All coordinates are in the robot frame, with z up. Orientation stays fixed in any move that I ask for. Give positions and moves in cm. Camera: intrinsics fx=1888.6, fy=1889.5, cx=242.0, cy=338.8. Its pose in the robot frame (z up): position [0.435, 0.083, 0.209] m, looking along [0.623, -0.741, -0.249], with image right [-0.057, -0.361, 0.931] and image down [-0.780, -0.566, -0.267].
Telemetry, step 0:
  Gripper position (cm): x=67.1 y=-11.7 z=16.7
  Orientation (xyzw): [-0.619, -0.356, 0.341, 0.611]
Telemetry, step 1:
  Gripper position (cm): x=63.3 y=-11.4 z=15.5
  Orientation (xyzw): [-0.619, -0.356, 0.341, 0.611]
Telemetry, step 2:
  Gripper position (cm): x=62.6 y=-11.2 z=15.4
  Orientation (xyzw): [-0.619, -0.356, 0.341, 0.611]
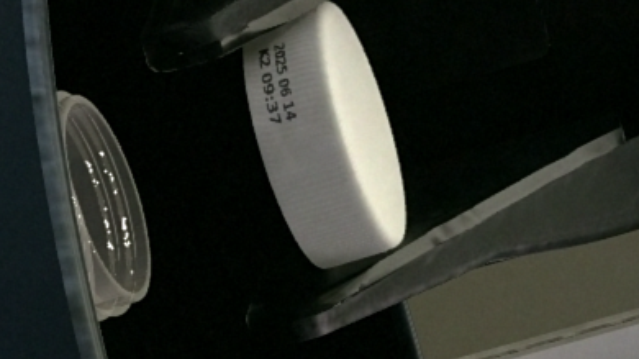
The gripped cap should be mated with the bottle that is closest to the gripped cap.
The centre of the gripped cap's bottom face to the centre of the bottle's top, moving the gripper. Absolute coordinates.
x=63.0 y=-11.5 z=12.2

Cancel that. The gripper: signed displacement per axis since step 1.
x=-0.7 y=0.2 z=-0.1

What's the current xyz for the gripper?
x=62.6 y=-11.2 z=15.4
